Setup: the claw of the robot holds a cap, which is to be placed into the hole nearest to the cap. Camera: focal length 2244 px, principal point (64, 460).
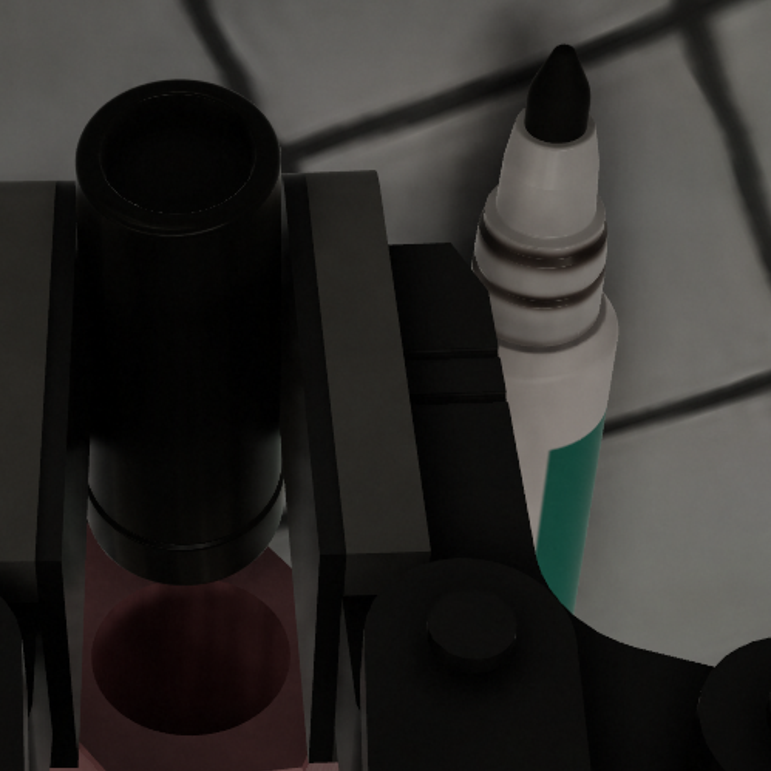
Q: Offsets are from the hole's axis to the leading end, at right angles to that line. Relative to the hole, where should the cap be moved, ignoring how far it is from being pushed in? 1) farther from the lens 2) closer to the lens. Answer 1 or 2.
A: 2
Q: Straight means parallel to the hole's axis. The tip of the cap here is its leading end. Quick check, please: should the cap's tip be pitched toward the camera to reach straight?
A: Yes
